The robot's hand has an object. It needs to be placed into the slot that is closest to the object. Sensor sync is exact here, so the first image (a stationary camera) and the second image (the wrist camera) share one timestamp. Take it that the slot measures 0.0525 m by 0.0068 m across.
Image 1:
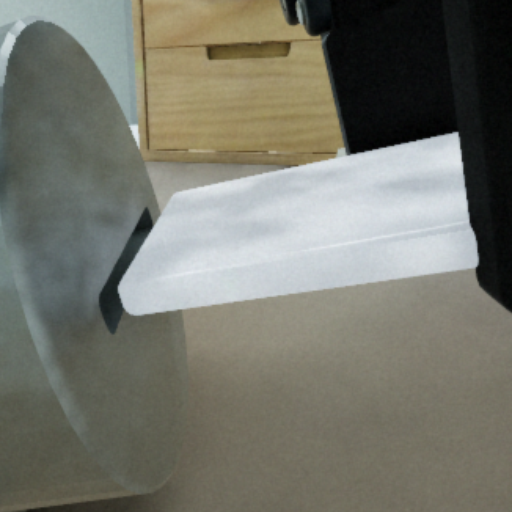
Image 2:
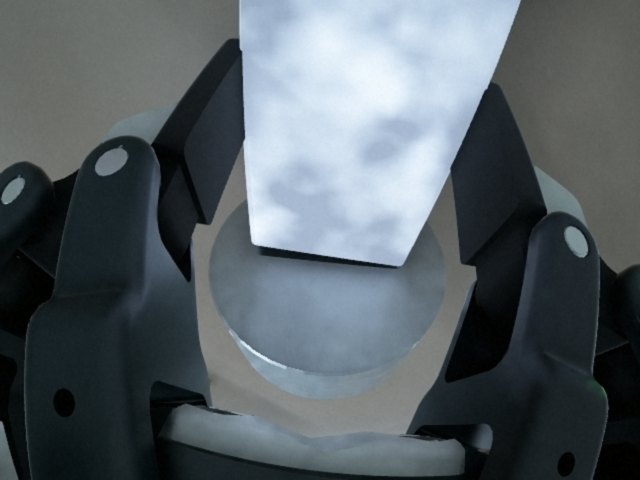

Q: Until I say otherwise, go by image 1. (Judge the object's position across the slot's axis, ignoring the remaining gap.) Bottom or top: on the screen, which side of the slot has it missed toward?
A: top

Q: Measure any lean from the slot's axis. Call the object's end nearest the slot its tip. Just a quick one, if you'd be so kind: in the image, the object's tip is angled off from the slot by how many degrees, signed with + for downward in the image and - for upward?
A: -3°

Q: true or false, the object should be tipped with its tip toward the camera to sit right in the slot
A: true

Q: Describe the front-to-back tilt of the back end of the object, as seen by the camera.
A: Leaning toward the camera

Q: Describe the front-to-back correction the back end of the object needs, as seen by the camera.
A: Leaning away from the camera
